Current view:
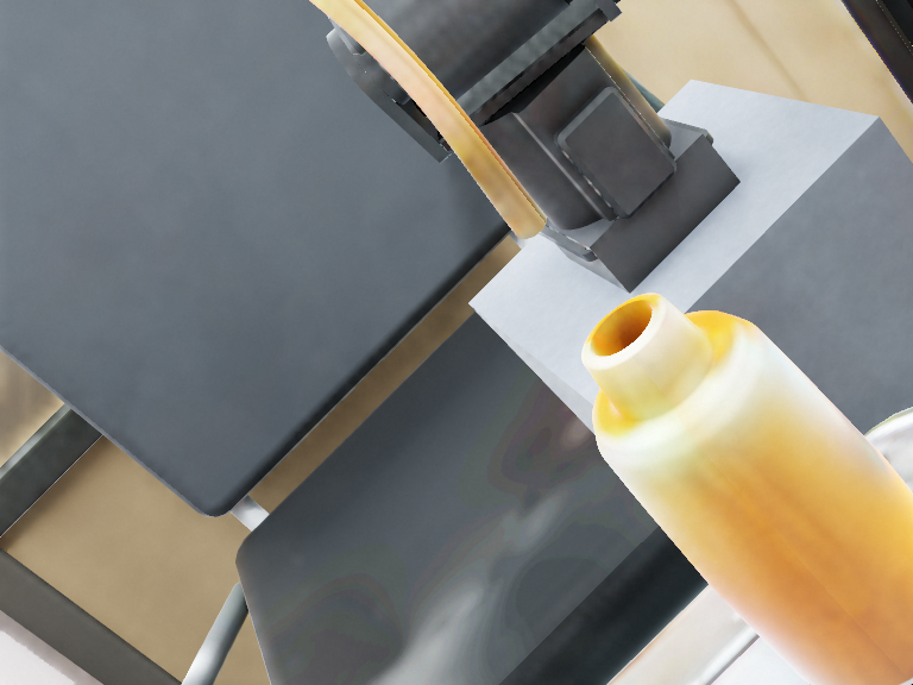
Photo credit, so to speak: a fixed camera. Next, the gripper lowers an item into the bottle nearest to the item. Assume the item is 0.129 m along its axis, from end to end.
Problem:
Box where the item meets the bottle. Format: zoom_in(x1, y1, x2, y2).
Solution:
zoom_in(410, 100, 710, 400)
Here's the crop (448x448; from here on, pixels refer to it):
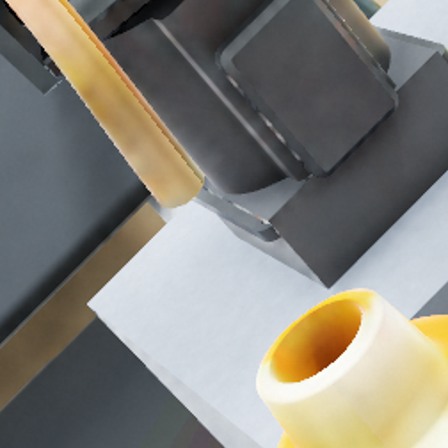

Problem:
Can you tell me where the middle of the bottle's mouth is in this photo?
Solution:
[315, 342]

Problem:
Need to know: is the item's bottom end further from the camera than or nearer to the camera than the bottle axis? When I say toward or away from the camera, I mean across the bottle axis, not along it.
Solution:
Further

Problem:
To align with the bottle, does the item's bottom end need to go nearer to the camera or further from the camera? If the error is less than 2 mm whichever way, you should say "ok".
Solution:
Nearer

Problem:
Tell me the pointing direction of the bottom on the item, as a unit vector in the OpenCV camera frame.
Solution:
[0.62, 0.57, 0.54]

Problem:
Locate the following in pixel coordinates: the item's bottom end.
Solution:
[185, 192]

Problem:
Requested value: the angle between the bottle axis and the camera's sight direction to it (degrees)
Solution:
61 deg

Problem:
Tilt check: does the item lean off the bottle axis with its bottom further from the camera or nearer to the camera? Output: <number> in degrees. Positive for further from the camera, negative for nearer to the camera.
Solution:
9

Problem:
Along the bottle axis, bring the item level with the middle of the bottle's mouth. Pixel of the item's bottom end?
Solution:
[312, 333]

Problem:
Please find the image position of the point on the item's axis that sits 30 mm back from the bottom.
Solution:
[37, 37]

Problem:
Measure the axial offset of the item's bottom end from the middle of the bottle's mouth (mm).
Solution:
27.2 mm

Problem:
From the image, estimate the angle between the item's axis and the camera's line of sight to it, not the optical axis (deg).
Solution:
59 deg

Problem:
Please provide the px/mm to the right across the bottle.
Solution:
7.6

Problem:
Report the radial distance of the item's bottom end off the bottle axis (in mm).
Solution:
2.6 mm
